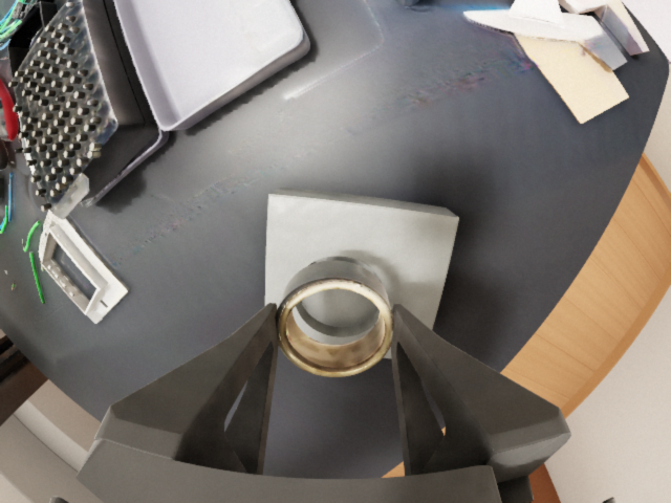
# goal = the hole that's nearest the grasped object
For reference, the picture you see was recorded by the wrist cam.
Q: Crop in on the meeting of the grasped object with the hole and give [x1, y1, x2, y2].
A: [220, 140, 460, 380]
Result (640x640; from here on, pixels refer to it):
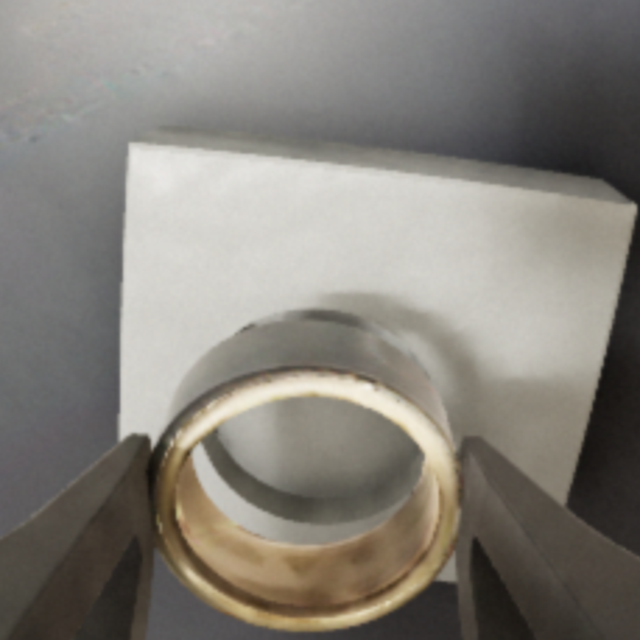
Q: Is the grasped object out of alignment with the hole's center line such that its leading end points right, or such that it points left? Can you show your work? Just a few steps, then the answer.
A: Leading end at (306, 453)
10 mm back along its center line: (306, 487)
If it were straight, that would be at (301, 486)
The difference has a component of 5.6 px right
At about 6.87 px/mm, that's 5.6 / 6.87 = 0.8 mm
Its rear end leans asin(0.8 / 10) = 5° that way, so its leading end points left
Answer: Left
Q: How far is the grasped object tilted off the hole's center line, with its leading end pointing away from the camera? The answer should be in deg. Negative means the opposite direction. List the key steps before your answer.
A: If it were straight, the grasped object would be seen about 30° from end-on
It's seen about 30° from end-on
Its rear end leans 30 - 30 = 0°
Answer: 0
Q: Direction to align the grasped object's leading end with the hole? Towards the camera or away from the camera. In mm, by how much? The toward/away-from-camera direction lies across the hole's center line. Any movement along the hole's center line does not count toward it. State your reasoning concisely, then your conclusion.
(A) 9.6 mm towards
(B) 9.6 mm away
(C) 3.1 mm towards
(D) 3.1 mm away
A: Leading end at (306, 453), hole at (317, 423)
Gap along the axis ≈ 28.7 mm
Pushed straight in, it lands at (319, 378)
Its miss has a component of 45.3 px towards the camera
Scale that way ≈ 4.73 px/mm
Offset = 45.3 / 4.73 = 9.6 mm
Answer: B
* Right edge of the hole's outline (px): (439, 441)
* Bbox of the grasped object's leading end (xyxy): [162, 320, 449, 566]
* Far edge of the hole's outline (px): (301, 524)
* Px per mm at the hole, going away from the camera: 4.6
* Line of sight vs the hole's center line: 28 degrees
